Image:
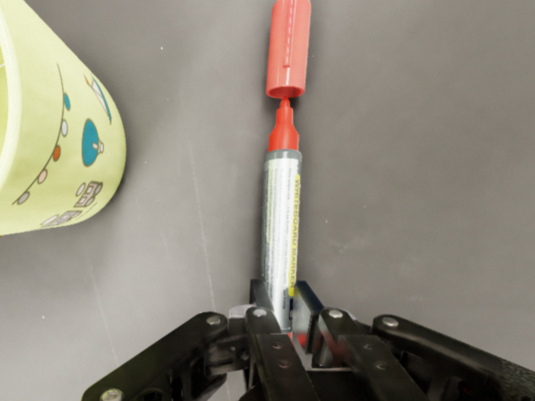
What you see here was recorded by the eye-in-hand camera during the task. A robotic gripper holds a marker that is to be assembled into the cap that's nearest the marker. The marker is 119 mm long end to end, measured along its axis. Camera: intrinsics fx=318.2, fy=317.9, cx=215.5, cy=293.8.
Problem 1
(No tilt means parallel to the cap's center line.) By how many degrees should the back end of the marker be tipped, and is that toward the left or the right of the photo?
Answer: 2°, toward the left.
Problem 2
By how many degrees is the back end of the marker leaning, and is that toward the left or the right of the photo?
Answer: 2°, toward the right.
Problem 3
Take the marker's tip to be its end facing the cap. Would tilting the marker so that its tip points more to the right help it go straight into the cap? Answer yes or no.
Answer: yes
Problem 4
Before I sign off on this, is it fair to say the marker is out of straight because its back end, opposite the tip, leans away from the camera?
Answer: No
